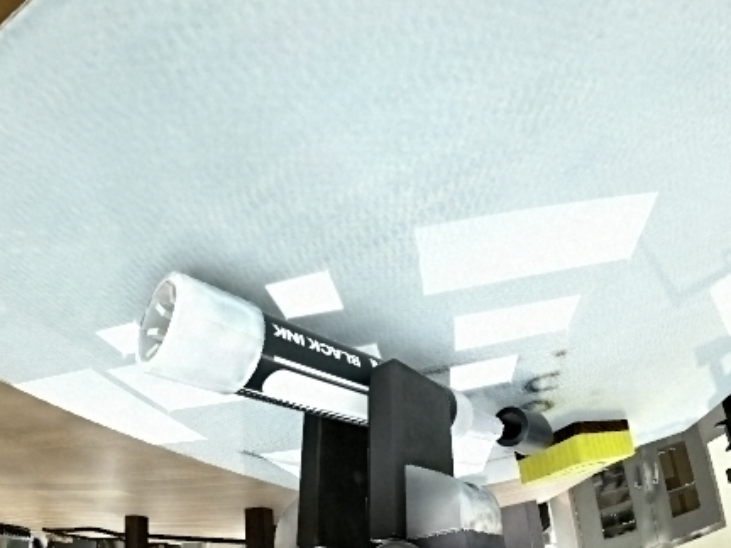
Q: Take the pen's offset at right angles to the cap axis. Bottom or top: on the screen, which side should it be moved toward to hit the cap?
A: top

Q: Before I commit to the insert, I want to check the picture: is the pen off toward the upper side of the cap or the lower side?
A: It's off toward the lower side in the picture.
